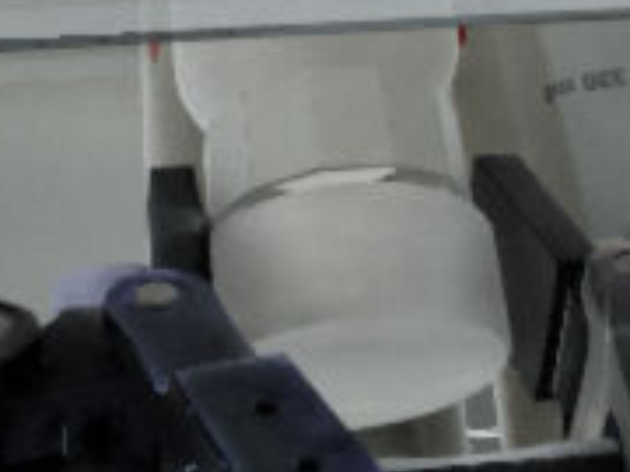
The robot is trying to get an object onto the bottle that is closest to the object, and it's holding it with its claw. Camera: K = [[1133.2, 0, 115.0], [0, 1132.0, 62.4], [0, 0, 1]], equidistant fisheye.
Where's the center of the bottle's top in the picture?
(340, 228)
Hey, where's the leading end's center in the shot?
(342, 261)
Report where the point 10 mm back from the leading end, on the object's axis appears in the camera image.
(349, 323)
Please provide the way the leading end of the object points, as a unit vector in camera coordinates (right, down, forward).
[-0.01, -0.79, 0.62]
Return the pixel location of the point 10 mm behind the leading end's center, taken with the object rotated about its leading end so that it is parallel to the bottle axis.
(349, 325)
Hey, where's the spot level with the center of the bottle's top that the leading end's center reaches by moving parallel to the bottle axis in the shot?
(339, 239)
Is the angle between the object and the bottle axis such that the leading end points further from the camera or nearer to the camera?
Further
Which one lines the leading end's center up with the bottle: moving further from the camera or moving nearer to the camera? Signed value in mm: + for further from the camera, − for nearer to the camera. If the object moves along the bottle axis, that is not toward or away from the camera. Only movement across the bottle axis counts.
-4
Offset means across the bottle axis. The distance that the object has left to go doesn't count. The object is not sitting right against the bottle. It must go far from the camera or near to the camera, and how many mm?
Near to the camera, by 4 mm.
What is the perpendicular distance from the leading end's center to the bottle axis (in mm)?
4 mm
